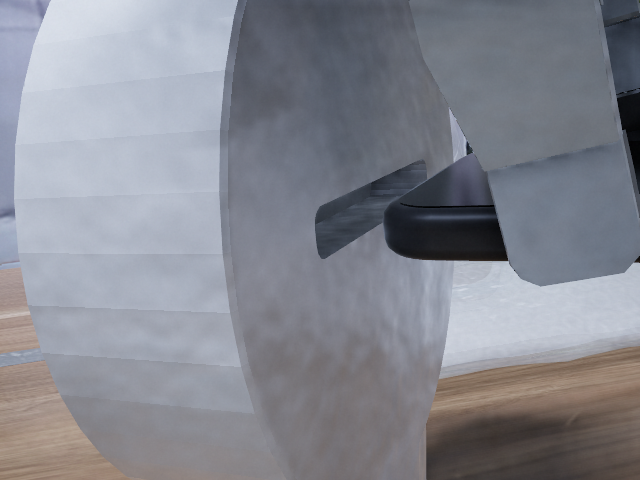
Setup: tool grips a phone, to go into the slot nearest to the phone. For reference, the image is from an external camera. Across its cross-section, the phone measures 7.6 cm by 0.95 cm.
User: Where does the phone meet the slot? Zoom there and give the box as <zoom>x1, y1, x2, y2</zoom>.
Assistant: <zoom>200, 30, 520, 350</zoom>
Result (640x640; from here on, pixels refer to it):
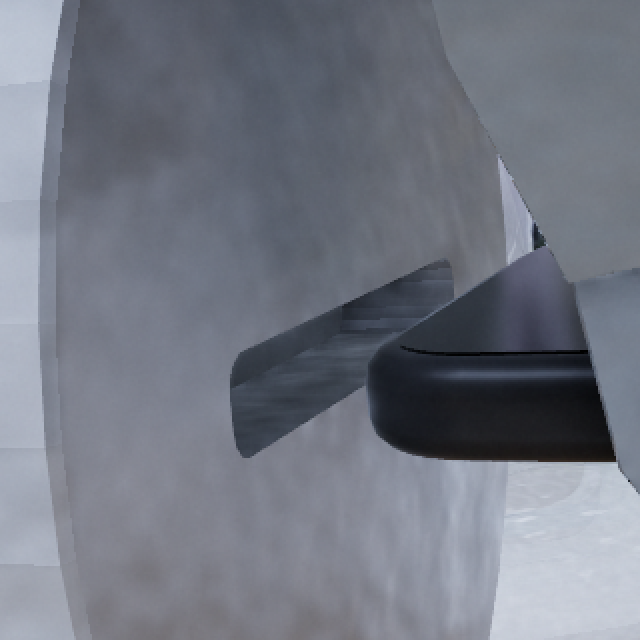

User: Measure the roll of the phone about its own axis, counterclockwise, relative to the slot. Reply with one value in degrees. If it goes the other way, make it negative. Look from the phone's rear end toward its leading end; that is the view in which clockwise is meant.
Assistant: 1.5

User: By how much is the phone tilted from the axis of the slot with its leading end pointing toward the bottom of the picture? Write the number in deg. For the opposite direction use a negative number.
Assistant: -0.2

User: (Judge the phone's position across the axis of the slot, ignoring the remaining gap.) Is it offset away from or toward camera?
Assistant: Toward

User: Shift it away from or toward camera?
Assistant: Away

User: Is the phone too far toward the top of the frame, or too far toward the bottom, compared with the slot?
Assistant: Too far toward the top

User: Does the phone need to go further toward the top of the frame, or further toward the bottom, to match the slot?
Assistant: Further toward the bottom

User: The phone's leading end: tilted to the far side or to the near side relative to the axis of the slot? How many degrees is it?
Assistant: 1.1° to the far side

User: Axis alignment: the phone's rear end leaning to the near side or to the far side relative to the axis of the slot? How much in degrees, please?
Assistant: 1.1° to the near side
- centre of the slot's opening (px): [364, 340]
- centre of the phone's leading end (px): [453, 331]
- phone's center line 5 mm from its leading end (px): [498, 329]
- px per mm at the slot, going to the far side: 2.9
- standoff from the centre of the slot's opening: 12.4 mm
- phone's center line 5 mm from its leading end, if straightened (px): [498, 329]
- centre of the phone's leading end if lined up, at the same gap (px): [468, 337]
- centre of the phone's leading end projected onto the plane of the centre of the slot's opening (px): [346, 334]
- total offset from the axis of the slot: 6.0 mm
